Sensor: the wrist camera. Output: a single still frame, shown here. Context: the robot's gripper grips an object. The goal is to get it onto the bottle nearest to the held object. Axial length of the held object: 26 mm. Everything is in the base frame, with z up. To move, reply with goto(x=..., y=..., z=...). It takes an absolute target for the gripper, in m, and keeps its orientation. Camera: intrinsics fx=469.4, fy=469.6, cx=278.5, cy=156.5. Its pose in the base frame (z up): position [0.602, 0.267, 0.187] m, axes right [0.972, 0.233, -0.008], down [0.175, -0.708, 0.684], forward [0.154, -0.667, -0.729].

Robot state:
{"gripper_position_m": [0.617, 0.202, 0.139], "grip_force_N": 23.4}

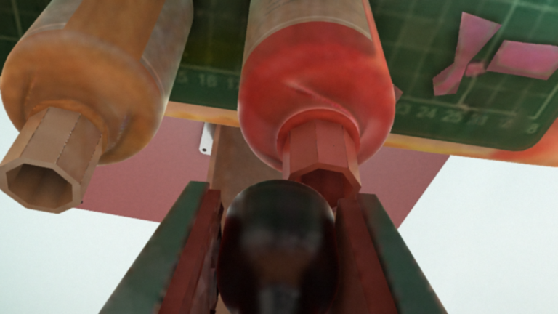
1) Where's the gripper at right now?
[0.617, 0.202, 0.139]
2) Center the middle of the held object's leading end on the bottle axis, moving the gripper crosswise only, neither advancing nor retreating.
goto(x=0.625, y=0.204, z=0.139)
